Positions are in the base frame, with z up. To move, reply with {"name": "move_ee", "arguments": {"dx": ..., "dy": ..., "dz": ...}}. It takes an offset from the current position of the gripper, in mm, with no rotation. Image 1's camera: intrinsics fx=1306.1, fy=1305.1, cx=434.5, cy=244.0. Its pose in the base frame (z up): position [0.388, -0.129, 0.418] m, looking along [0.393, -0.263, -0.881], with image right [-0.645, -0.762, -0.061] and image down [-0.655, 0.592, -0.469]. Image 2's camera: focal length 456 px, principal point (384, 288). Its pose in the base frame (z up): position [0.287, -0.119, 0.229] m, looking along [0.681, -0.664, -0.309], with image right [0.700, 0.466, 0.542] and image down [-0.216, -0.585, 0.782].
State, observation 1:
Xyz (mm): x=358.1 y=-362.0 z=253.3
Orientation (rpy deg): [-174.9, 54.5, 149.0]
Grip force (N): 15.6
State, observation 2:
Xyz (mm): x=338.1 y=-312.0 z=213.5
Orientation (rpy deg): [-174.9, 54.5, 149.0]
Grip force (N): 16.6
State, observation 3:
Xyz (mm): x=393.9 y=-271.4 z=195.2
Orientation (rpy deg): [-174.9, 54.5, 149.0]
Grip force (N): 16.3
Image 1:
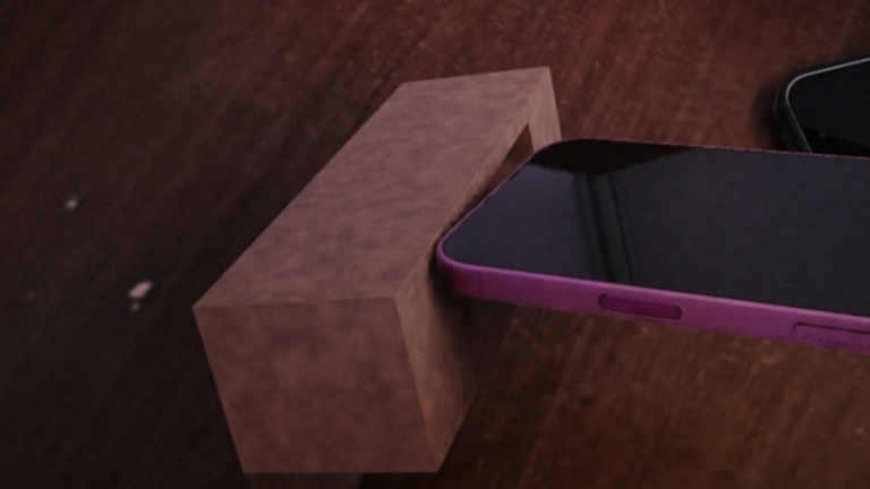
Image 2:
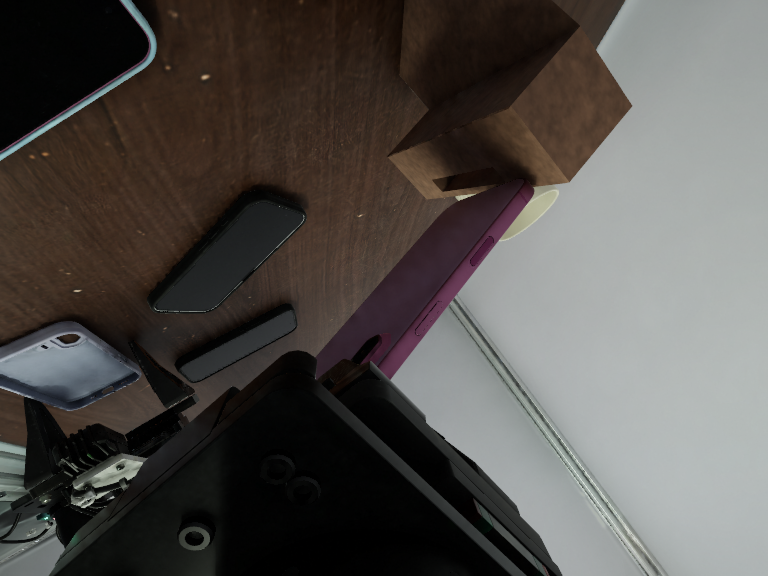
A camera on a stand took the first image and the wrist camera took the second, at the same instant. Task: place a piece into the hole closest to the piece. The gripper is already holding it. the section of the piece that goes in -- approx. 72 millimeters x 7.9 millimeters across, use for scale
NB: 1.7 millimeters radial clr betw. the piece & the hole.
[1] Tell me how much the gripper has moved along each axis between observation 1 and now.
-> x=35.8 y=90.6 z=-58.1

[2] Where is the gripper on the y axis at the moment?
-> -271.4

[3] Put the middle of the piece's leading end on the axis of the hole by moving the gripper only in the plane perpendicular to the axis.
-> {"name": "move_ee", "arguments": {"dx": 7.6, "dy": -16.9, "dz": -21.5}}
